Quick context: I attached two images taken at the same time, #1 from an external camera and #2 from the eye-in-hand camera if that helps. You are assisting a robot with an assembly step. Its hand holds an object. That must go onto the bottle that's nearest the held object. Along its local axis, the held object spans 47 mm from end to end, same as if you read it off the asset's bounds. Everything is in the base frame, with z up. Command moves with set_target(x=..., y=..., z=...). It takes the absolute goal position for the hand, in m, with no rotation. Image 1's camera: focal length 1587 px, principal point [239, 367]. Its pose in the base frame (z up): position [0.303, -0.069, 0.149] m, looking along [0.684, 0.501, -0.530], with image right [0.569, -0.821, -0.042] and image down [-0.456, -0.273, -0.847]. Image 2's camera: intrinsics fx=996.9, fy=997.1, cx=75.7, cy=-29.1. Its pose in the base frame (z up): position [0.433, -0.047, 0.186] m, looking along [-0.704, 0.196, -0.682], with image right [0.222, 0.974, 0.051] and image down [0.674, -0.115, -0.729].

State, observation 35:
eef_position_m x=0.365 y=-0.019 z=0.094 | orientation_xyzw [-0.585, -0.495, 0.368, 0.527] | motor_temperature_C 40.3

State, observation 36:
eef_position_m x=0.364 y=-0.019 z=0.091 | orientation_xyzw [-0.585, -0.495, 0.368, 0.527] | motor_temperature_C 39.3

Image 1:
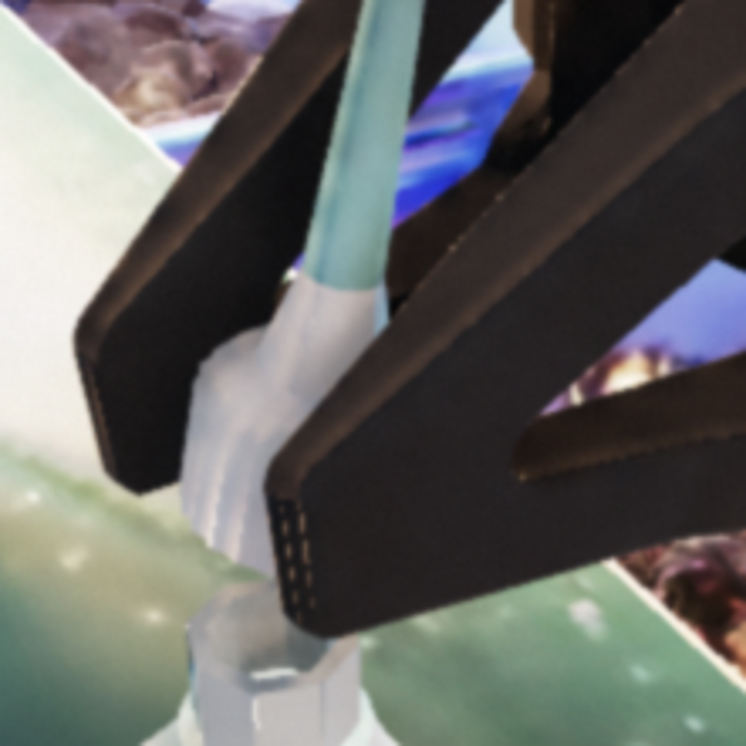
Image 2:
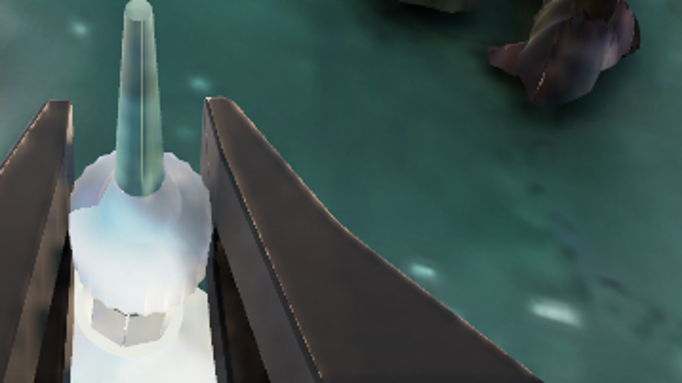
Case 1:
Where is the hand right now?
x=0.364 y=-0.019 z=0.091
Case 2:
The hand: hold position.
set_target(x=0.364, y=-0.019, z=0.091)
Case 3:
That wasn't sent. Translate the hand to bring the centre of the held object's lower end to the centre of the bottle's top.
set_target(x=0.362, y=-0.018, z=0.081)
